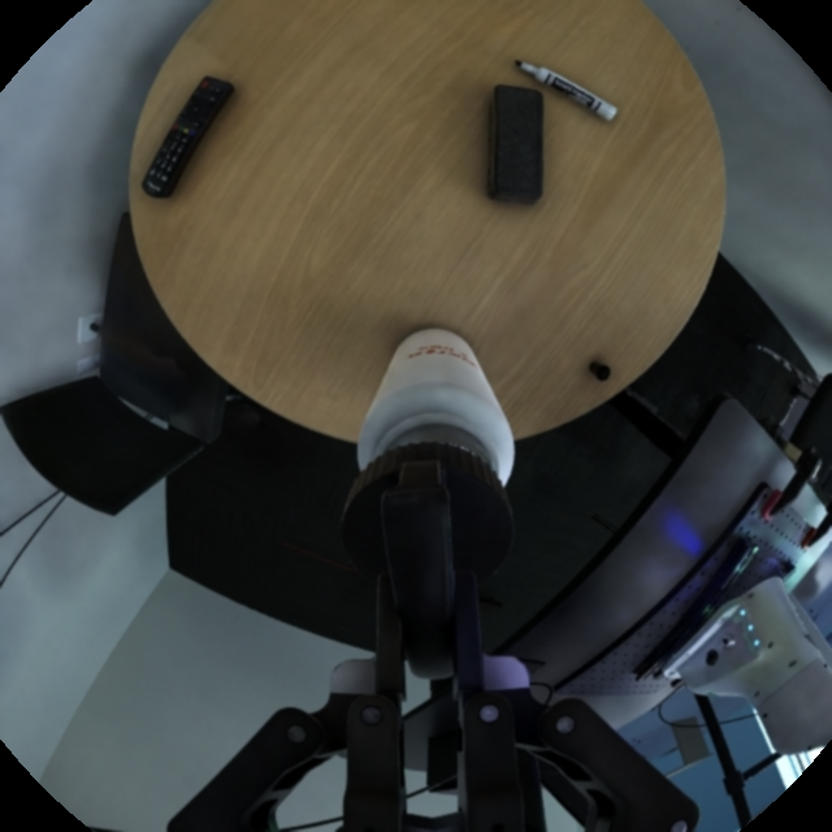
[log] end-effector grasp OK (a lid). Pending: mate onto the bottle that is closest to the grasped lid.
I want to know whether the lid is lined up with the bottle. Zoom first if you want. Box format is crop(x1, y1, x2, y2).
crop(210, 370, 620, 780)
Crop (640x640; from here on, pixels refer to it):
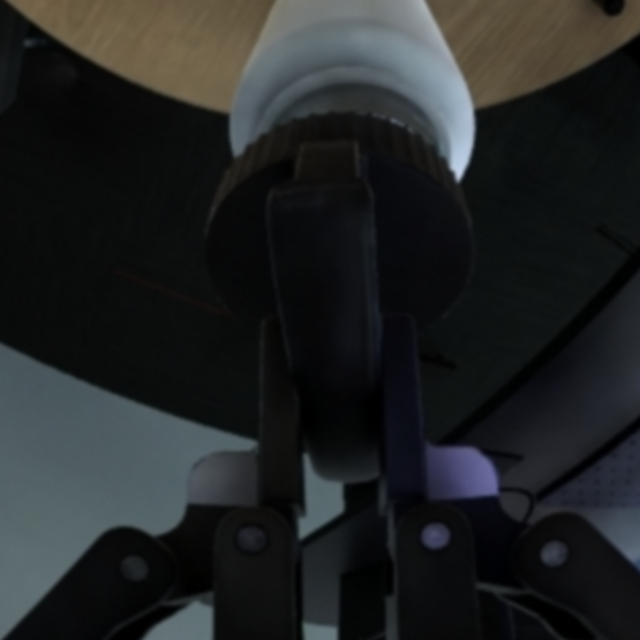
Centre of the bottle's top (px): (353, 192)
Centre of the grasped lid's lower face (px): (340, 221)
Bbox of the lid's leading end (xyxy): [217, 109, 461, 307]
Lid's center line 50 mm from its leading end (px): (340, 360)
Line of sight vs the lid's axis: 37 degrees
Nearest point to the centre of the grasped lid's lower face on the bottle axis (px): (353, 231)
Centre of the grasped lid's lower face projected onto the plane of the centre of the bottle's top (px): (340, 182)

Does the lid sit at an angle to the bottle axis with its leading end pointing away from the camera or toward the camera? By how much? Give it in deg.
Away, 1 degree

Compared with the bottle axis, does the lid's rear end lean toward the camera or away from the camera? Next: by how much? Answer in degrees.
Toward, 1 degree

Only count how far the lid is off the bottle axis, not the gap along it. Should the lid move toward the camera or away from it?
away

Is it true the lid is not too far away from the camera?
Yes

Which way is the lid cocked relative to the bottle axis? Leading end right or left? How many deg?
Left, 1 degree

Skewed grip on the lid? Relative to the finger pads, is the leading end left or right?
Right
